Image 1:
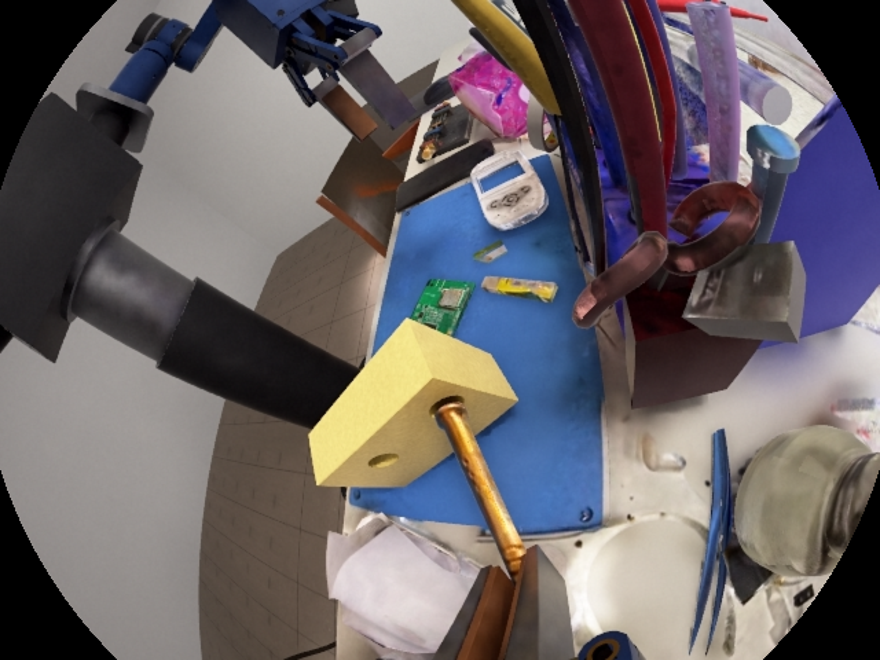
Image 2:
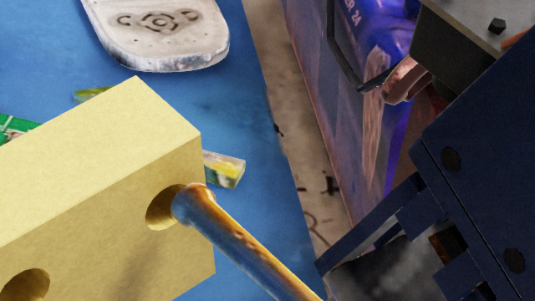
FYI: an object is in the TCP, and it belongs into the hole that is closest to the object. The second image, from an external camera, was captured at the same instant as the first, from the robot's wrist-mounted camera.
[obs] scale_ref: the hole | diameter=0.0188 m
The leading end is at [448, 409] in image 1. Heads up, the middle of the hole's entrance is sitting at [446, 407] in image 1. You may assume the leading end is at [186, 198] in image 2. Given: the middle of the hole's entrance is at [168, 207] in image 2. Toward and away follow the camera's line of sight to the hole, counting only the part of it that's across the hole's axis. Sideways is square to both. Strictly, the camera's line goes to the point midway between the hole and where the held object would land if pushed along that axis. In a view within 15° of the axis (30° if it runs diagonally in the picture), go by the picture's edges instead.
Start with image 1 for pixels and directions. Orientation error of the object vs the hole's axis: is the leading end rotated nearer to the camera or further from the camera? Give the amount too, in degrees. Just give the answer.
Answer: 2 degrees further
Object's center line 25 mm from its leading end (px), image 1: [469, 455]
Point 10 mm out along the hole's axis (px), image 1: [454, 423]
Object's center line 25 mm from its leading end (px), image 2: [232, 239]
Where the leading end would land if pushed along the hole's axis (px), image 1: [444, 400]
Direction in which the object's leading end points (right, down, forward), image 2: [-0.63, -0.50, 0.59]
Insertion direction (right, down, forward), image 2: [-0.62, -0.53, 0.57]
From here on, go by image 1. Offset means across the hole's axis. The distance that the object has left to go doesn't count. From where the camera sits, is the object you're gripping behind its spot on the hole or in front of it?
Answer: In front
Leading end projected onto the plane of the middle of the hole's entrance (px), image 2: [177, 189]
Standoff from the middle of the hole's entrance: 5.4 mm
